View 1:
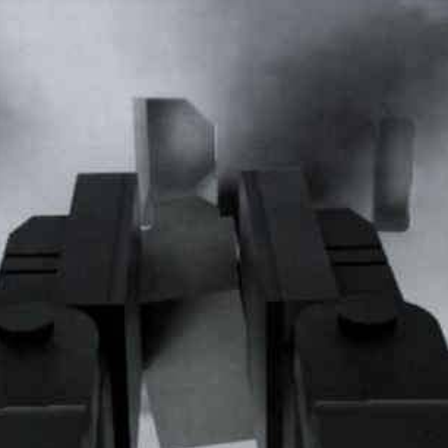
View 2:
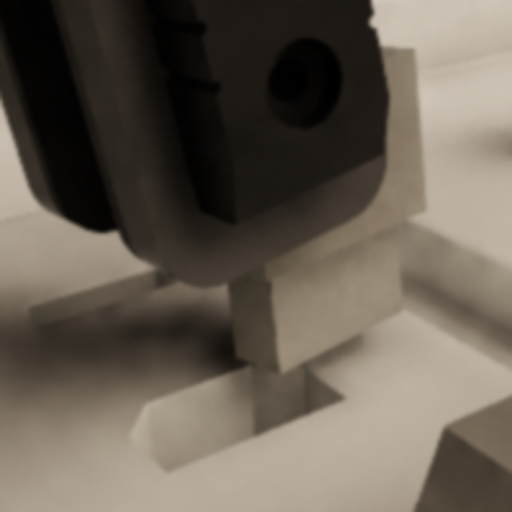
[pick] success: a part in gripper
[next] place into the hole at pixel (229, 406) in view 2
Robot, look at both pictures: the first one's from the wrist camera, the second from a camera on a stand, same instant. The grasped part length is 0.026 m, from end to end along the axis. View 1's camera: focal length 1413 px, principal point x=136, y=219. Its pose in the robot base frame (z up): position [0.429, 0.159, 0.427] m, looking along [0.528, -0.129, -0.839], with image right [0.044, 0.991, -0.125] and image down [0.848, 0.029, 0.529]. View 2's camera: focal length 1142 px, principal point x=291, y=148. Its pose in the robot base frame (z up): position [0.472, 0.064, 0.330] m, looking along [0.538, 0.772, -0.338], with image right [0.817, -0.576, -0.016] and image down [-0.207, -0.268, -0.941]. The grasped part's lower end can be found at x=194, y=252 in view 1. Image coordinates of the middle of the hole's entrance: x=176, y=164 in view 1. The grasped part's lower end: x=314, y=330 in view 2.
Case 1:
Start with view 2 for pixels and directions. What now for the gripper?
Tilt the part's back end 4.7° right and 4.5° to the near side, pivoting on its leading end. Move the part 8.0 mm left and 8.1 mm to the near side. Then push it straight in.
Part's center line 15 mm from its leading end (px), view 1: x=196, y=319
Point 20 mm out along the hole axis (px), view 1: x=158, y=251
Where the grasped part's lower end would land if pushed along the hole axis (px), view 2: x=314, y=358
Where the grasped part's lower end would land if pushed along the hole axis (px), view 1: x=196, y=239
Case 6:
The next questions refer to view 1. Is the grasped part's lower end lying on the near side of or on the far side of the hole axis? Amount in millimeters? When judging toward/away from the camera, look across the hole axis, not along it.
10.6 mm to the far side
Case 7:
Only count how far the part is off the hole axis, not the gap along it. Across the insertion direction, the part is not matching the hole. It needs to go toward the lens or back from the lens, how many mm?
Toward the lens, 10.6 mm.
